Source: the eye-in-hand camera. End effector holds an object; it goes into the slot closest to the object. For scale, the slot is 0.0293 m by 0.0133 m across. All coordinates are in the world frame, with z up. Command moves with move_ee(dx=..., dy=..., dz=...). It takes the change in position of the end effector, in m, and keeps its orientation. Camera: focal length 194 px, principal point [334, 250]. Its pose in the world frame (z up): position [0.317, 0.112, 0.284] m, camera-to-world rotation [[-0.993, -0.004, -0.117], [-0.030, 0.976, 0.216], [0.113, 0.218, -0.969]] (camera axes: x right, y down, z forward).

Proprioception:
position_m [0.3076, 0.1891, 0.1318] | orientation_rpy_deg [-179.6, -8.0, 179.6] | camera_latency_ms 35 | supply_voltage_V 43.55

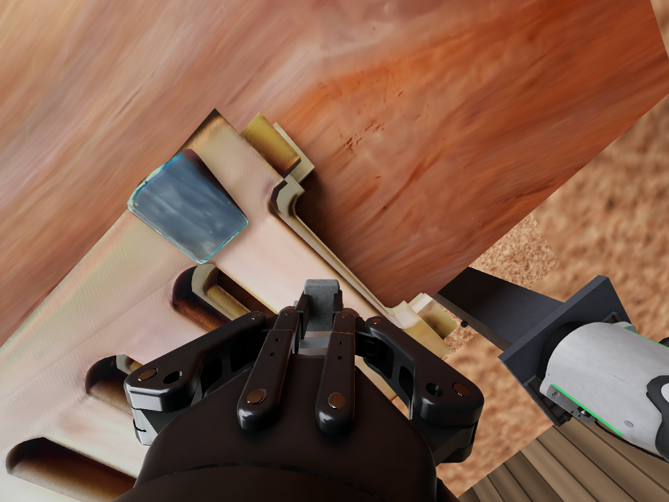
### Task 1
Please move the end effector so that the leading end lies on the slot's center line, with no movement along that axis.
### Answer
move_ee(dx=0.0028, dy=0.0000, dz=0.0064)
